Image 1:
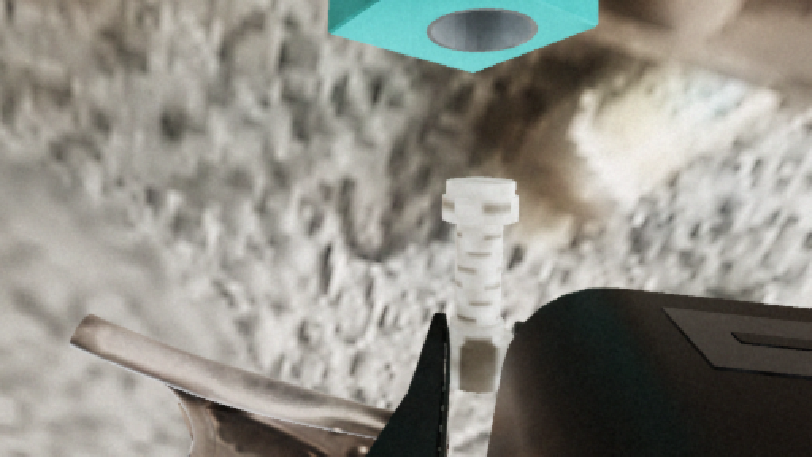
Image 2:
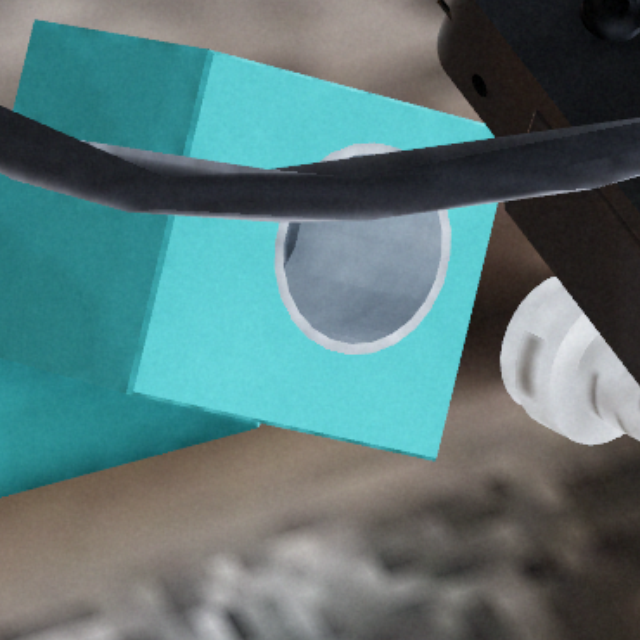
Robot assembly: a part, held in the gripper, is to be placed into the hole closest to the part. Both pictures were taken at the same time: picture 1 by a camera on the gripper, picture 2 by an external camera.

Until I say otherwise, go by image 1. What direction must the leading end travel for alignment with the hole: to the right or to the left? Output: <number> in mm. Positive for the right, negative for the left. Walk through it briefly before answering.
Leading end at (481, 178), hole at (481, 32)
Gap along the axis ≈ 33.3 mm
Pushed straight in, it lands at (483, 45)
Its miss has a component of 2.4 px to the right
Scale that way ≈ 4.2 px/mm
Offset = 2.4 / 4.2 = 0.6 mm
Answer: -0.6
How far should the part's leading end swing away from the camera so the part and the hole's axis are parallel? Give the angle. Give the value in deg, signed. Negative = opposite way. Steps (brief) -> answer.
If it were straight, the part would be seen about 83° from end-on
It's seen about 96° from end-on
Its rear end leans 96 - 83 = 13° further from the camera, so its leading end points nearer to the camera
Answer: 13
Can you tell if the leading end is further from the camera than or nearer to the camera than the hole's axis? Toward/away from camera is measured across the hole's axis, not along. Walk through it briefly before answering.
Image 1: leading end at (481, 178), hole at (481, 32)
Image 2: leading end at (553, 340), hole at (363, 249)
Let g be the gap along the axis, d the offset away from image 1's camera, and s the offset to the right in image 1
s ≈ 0.6 mm
In image 1 it looks 33.8 mm out along the axis: 0.93 g + 0.37 d = 33.8
In image 2 it looks 5.5 mm across the axis (down is positive): 0.75 d - 0.66 s = 5.5
Solving: g = 33.2 mm, d = 7.9 mm
Answer: further
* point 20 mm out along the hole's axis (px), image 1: (479, 117)
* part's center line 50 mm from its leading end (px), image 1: (475, 368)
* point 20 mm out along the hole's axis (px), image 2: (459, 270)
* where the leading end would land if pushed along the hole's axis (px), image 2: (390, 301)
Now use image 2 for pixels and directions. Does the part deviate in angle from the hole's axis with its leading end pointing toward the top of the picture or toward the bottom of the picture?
up
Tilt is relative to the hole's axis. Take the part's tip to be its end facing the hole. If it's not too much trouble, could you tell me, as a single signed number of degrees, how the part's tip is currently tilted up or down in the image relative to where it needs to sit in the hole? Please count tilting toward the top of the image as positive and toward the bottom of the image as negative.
+10°
